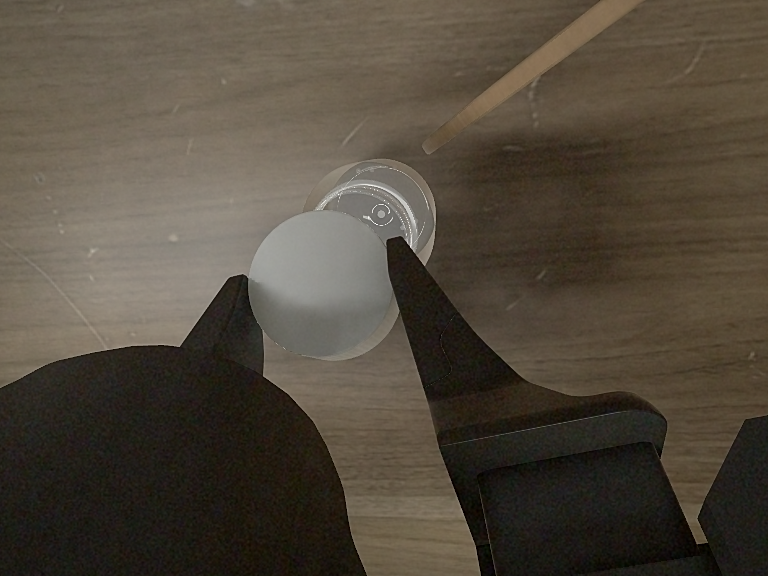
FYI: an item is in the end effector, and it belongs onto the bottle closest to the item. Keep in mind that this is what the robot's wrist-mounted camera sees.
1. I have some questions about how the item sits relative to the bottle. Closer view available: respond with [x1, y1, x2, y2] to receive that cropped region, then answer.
[230, 110, 550, 430]
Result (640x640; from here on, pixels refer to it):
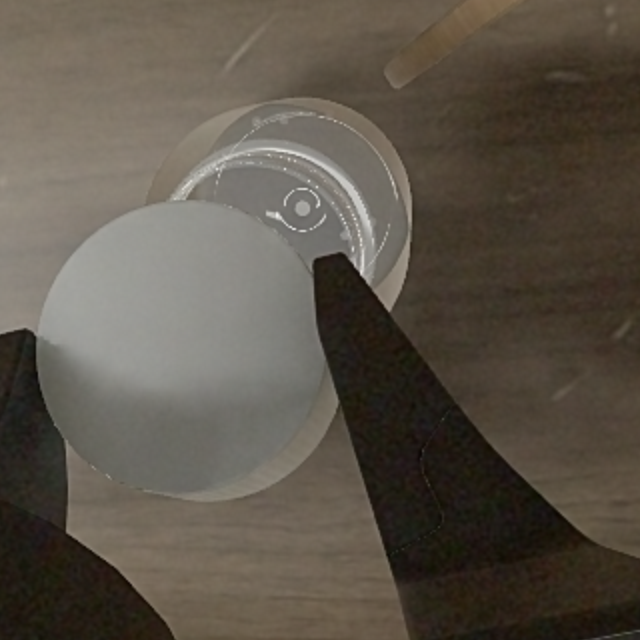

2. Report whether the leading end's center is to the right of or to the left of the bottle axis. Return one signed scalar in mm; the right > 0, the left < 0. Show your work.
Leading end at [210, 365], bottle at [253, 266]
Gap along the axis ≈ 13.3 mm
Pushed straight on, it lands at [226, 343]
Its miss has a component of 28.1 px to the left
Scale that way ≈ 6.82 px/mm
Offset = 28.1 / 6.82 = 4.1 mm
Answer: -4.1

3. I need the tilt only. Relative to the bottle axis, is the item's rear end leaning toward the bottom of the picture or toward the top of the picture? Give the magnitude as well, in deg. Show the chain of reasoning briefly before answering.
Leading end at [210, 365]
10 mm back along its center line: [193, 353]
If it were straight, that would be at [196, 384]
The difference has a component of 29.2 px toward the top of the picture
At about 7.62 px/mm, that's 29.2 / 7.62 = 3.8 mm
Its rear end leans asin(3.8 / 10) = 22° that way, so its leading end points toward the bottom of the picture
Answer: 22 degrees up

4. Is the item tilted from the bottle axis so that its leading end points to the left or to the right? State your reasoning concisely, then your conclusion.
Leading end at [210, 365]
10 mm back along its center line: [193, 353]
If it were straight, that would be at [196, 384]
The difference has a component of 3.9 px to the left
At about 7.76 px/mm, that's 3.9 / 7.76 = 0.5 mm
Its rear end leans asin(0.5 / 10) = 3° that way, so its leading end points to the right
Answer: Right

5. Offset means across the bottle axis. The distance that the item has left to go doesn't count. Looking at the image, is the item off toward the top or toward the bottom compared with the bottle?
It's off toward the bottom of the image.

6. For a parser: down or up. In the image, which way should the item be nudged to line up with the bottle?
up
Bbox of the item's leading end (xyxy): [81, 234, 344, 501]
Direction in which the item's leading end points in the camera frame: [0.13, 0.16, 0.98]
